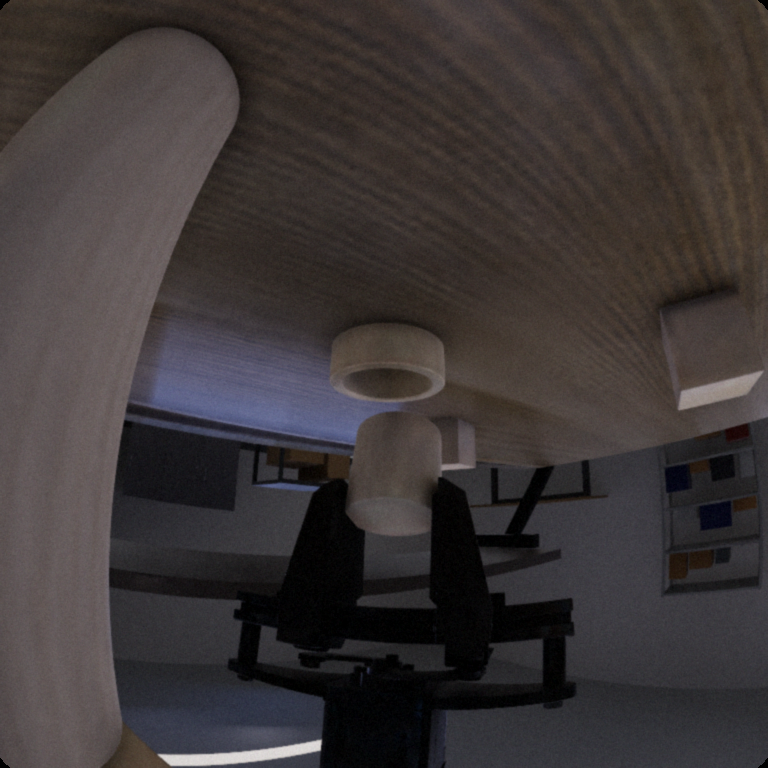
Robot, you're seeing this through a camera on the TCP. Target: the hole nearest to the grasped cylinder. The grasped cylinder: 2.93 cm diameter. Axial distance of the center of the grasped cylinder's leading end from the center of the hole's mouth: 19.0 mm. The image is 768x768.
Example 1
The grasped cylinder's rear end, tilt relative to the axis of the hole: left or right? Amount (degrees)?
3 degrees left

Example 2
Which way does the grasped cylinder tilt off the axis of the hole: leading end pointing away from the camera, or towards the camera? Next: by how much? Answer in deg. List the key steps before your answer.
If it were straight, the grasped cylinder would be seen about 79° from end-on
It's seen about 54° from end-on
Its rear end leans 79 - 54 = 25° towards the camera, so its leading end points away from the camera
Answer: 25 degrees away

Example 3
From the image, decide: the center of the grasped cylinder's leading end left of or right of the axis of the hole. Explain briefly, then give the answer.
Leading end at [399, 437], hole at [387, 386]
Gap along the axis ≈ 19.0 mm
Pushed straight in, it lands at [399, 386]
Its miss has a component of 12.7 px right
Scale that way ≈ 2.77 px/mm
Offset = 12.7 / 2.77 = 4.6 mm
Answer: right
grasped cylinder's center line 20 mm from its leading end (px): [395, 488]
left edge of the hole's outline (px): [341, 385]
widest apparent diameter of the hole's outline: 90 px
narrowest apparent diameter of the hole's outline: 31 px
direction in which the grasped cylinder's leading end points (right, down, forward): [0.09, -0.72, 0.69]
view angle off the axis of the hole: 71 degrees
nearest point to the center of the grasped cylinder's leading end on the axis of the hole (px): [385, 437]
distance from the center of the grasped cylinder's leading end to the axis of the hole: 4.6 mm
